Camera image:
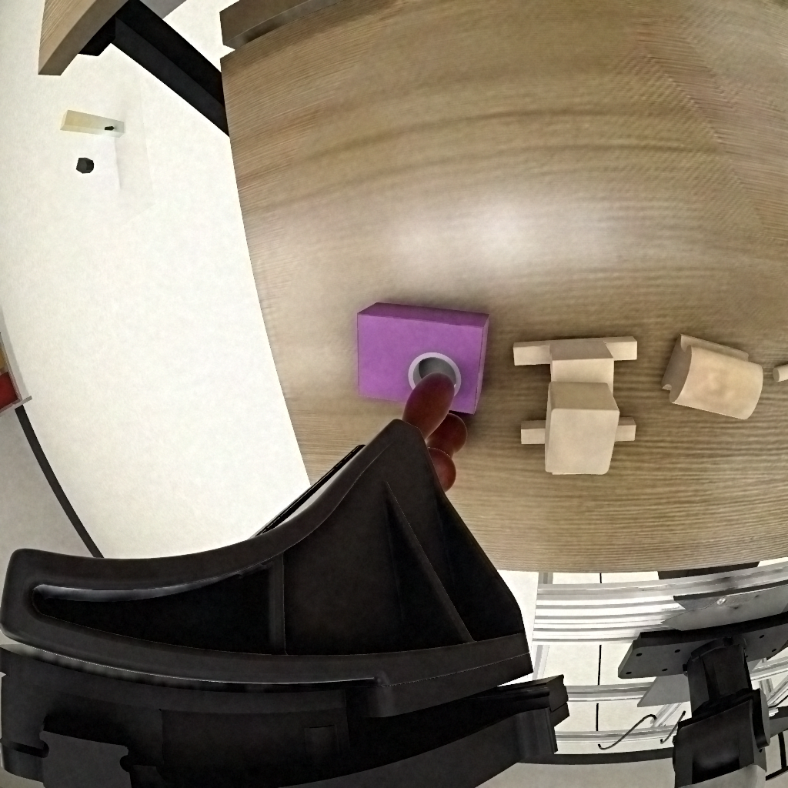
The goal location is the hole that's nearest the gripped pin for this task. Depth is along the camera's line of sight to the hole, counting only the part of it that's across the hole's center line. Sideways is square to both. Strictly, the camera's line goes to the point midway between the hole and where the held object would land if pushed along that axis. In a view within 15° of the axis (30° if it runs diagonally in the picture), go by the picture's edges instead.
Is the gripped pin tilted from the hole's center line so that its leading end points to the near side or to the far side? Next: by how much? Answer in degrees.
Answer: Near side, 0.3°
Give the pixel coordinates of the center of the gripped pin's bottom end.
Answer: (438,387)
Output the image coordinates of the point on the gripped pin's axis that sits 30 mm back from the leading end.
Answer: (422,415)
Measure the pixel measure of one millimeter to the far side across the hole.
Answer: 1.8
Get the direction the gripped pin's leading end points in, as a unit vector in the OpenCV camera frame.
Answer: [0.32, -0.41, 0.85]
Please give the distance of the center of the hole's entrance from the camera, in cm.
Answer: 19.9 cm
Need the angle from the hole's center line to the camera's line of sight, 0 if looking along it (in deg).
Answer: 25.8°
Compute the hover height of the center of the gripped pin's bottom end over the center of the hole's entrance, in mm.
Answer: 9 mm
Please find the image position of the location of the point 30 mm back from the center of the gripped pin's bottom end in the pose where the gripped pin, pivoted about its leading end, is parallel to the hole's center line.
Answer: (422,415)
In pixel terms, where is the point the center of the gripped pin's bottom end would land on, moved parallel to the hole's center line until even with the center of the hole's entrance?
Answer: (442,380)
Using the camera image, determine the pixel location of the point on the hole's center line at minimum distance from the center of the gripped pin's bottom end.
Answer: (430,384)
